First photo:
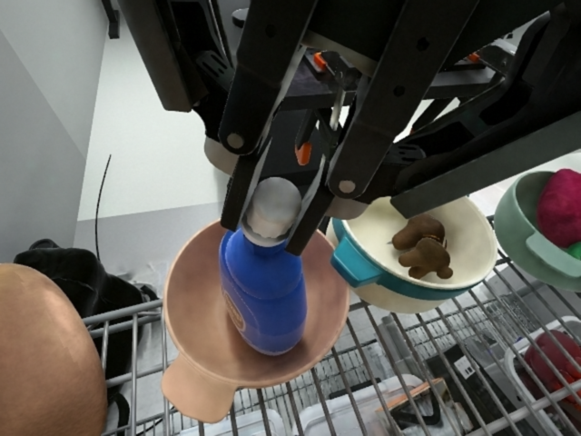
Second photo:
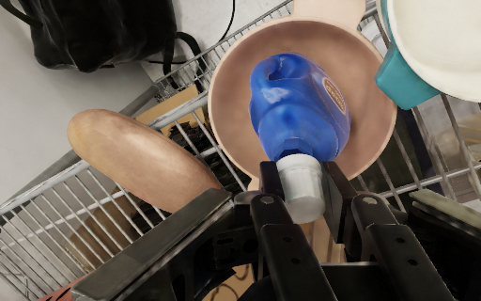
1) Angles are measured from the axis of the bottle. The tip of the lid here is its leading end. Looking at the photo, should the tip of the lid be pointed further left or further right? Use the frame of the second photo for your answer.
It should be pointed further right.
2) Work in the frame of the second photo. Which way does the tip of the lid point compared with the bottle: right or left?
Left
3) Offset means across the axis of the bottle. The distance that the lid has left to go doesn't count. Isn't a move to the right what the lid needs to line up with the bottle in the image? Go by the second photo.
No
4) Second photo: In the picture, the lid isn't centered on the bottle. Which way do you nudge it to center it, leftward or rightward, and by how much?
Leftward, 2 mm
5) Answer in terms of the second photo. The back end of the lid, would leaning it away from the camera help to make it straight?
No
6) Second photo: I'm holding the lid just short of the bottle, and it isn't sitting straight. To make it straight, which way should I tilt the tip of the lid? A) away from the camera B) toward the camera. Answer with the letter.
A
